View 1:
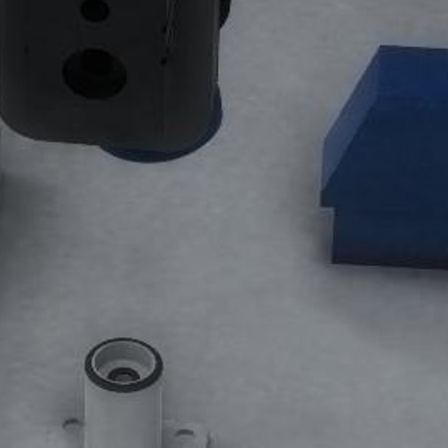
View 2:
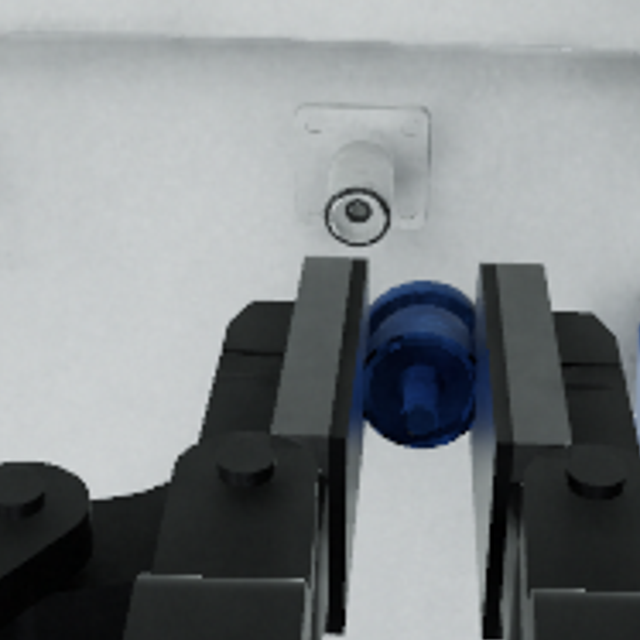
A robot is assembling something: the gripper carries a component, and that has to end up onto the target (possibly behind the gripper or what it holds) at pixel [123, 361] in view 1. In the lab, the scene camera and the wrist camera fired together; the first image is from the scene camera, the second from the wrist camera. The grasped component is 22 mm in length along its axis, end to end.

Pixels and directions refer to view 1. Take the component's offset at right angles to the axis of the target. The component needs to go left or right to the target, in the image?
Left

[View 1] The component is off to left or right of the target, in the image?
Right

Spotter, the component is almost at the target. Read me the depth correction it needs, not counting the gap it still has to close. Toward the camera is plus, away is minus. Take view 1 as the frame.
+8.1 mm

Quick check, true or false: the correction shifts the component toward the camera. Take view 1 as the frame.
True

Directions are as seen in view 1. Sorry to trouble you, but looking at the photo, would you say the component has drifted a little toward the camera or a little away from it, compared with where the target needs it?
away

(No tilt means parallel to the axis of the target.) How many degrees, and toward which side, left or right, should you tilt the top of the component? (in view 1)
8 degrees, right

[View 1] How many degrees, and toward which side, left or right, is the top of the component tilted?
8 degrees, left
